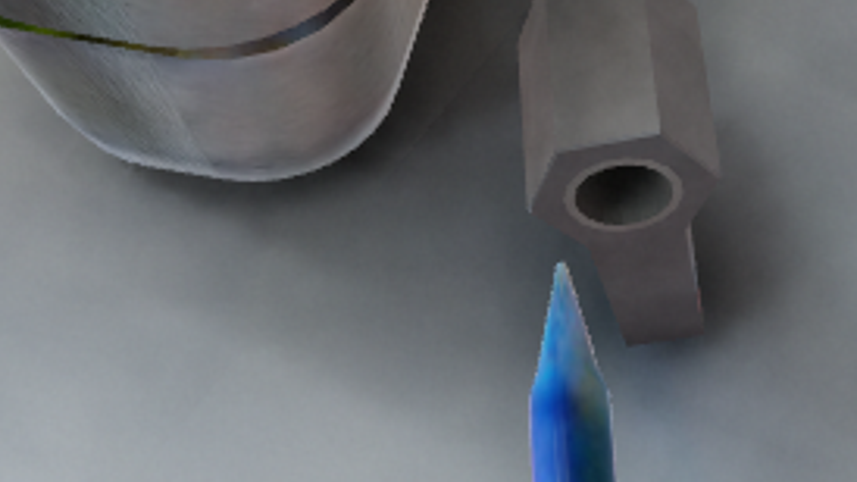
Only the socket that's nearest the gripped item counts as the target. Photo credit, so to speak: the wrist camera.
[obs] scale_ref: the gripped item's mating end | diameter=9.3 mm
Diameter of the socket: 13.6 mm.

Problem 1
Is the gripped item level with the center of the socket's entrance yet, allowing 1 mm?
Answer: no
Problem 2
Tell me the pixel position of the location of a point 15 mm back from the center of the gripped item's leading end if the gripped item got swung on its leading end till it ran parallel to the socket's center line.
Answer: [569, 372]
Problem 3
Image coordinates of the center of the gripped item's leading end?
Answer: [561, 264]
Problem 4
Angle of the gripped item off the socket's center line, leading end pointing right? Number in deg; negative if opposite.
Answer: 0
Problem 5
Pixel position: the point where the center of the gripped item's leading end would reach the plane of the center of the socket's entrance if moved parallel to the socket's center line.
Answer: [553, 147]
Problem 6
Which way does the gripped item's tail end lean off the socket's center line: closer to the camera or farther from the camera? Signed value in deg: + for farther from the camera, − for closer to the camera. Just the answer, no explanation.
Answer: 0
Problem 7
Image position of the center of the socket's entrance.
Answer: [623, 196]
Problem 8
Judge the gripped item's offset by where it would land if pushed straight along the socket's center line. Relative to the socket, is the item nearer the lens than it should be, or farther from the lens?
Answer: Nearer
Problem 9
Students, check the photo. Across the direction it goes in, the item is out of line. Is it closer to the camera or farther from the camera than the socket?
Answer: Closer
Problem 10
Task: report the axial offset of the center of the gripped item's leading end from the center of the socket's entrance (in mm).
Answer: 18.0
